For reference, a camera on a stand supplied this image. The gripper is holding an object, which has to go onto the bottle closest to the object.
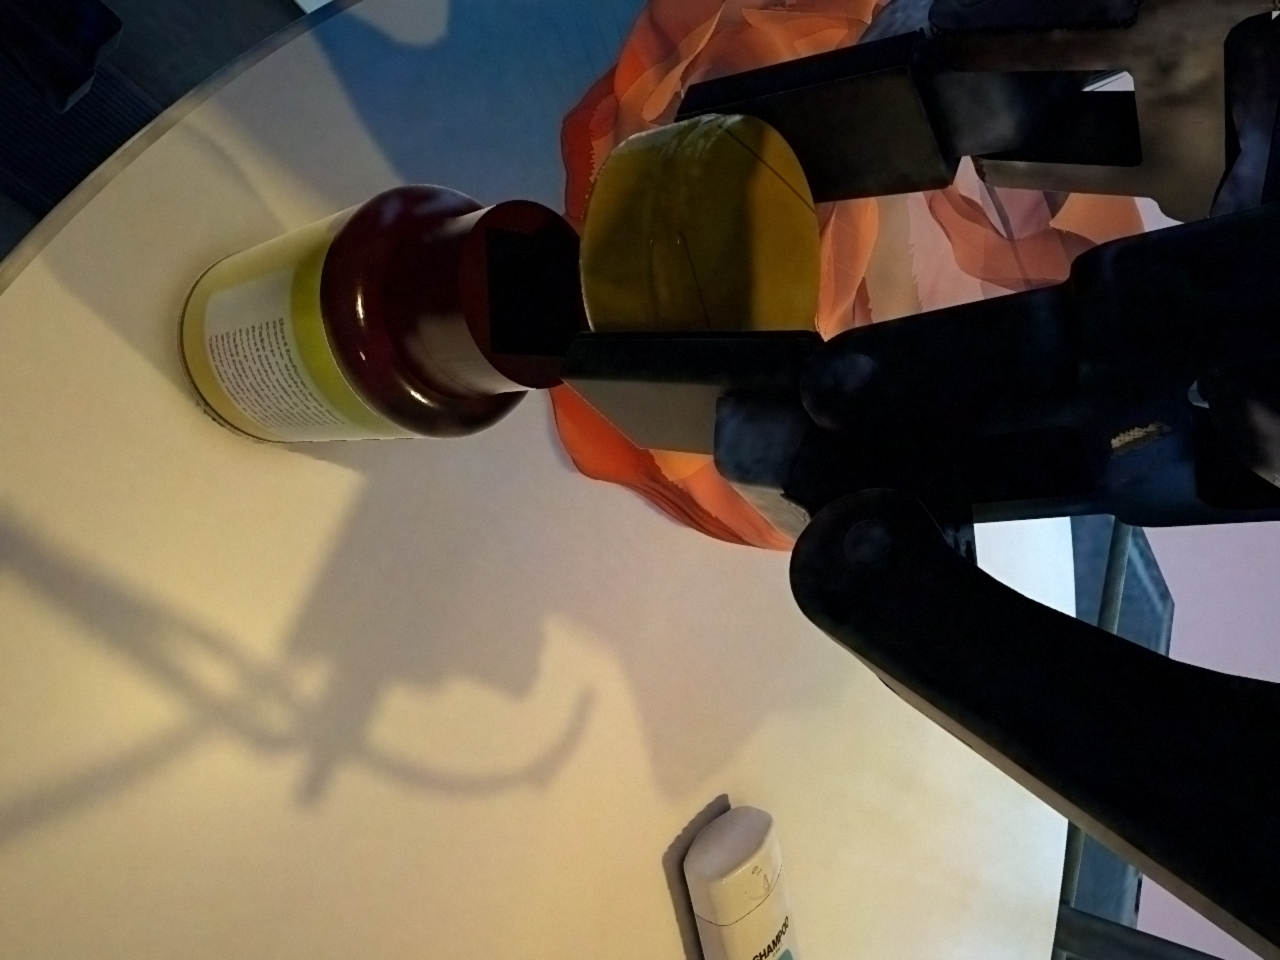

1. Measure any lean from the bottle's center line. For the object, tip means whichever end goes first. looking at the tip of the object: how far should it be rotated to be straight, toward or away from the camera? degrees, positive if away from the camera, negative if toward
+2°
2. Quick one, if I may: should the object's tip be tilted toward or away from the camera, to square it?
Away
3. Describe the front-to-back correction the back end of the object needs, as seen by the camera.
Leaning toward the camera
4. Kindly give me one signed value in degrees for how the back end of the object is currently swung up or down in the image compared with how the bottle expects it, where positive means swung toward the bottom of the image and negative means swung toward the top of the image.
+5°
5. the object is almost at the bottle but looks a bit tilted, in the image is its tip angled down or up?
its tip is angled up.
